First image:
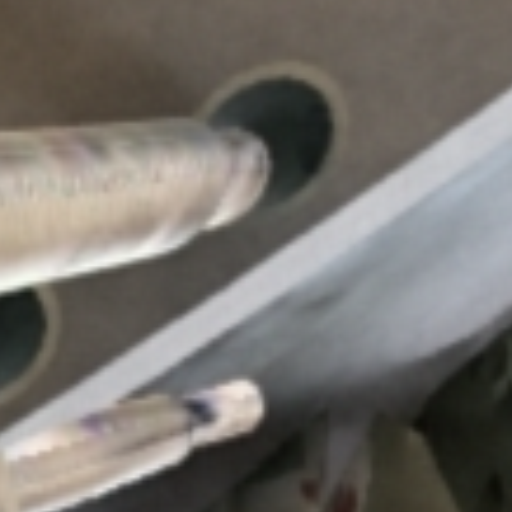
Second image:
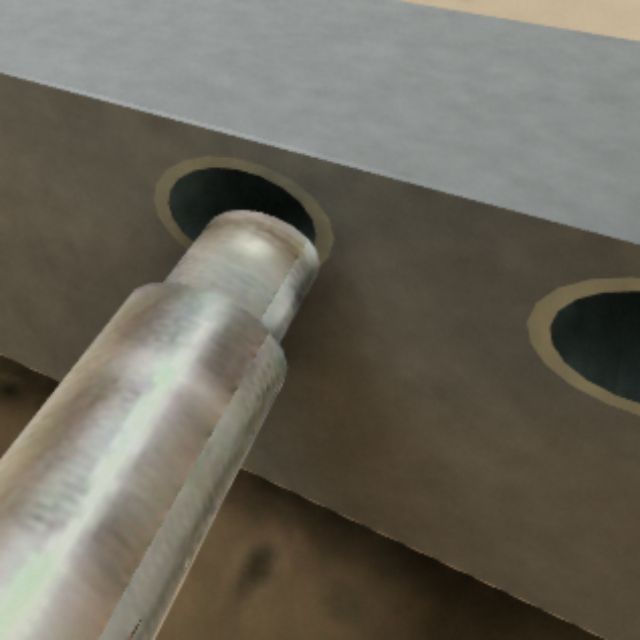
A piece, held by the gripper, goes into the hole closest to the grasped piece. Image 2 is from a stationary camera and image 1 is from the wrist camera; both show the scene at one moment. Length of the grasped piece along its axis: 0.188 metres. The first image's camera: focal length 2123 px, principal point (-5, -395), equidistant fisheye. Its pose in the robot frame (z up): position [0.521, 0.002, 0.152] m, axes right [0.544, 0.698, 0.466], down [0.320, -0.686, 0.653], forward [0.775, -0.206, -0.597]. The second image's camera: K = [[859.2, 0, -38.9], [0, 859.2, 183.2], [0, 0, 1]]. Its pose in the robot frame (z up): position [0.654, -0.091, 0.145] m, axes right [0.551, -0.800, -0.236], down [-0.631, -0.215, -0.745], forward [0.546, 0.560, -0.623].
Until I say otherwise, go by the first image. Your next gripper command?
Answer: Move the piece 2.6 mm toward the top of the picture and 3.7 mm to the near side. Then guide it straight in.
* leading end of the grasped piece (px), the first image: (217, 178)
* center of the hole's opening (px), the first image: (262, 145)
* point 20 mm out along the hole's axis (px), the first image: (195, 156)
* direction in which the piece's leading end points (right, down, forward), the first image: [0.45, 0.18, 0.87]
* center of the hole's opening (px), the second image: (238, 218)
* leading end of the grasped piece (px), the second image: (261, 247)
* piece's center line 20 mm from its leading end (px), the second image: (186, 362)
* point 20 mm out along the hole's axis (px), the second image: (163, 317)
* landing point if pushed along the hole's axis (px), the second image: (278, 224)
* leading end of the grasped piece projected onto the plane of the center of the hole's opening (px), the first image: (234, 175)
